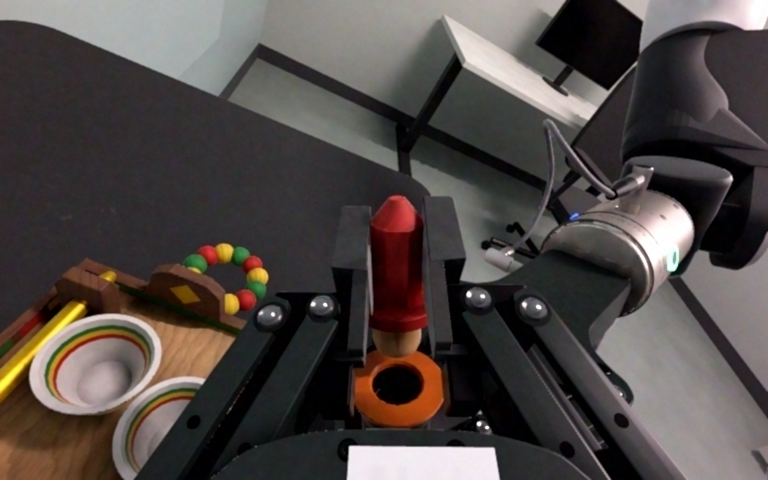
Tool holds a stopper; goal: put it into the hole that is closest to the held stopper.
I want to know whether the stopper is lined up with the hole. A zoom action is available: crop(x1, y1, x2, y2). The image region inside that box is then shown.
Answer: crop(220, 140, 560, 480)
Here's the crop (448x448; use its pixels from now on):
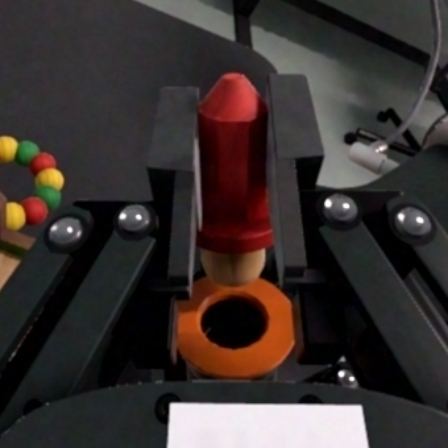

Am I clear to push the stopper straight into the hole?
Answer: Not yet. Shift the stopper 7.7 mm closer to the camera. Then guide it straight in.

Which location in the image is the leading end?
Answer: (232, 267)

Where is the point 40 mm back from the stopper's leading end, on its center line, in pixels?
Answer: (233, 103)

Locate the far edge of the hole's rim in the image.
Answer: (233, 291)

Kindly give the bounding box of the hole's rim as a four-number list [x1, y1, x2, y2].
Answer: [198, 291, 266, 347]

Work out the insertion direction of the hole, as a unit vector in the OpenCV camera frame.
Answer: [0.00, 0.89, 0.45]

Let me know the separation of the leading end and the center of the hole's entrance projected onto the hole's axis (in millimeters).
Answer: 7.1 mm

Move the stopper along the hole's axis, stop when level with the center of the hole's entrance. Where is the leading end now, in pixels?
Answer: (232, 290)
